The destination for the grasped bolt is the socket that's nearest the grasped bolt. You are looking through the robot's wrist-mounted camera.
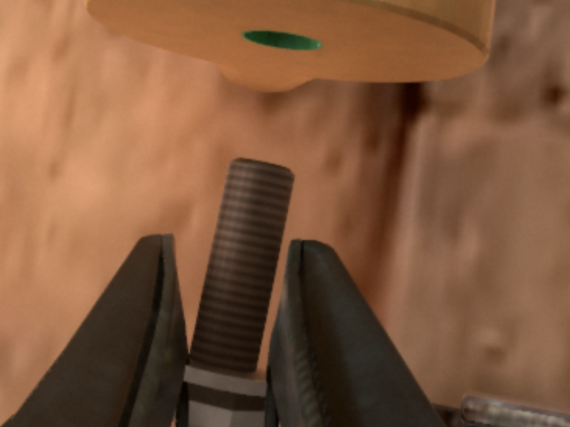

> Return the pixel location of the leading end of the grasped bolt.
(262, 163)
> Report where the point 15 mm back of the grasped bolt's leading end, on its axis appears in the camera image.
(232, 311)
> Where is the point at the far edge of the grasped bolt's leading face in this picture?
(262, 166)
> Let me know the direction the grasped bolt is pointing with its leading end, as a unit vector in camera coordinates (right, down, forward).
[0.20, -0.97, 0.10]
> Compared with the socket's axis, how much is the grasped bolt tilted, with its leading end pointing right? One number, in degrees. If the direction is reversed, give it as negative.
3
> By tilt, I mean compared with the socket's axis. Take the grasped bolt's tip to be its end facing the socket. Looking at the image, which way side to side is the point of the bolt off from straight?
Right
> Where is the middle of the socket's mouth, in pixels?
(281, 40)
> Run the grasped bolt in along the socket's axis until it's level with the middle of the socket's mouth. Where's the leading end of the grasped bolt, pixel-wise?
(281, 36)
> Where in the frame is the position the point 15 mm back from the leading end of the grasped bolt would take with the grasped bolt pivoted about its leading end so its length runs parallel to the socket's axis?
(240, 312)
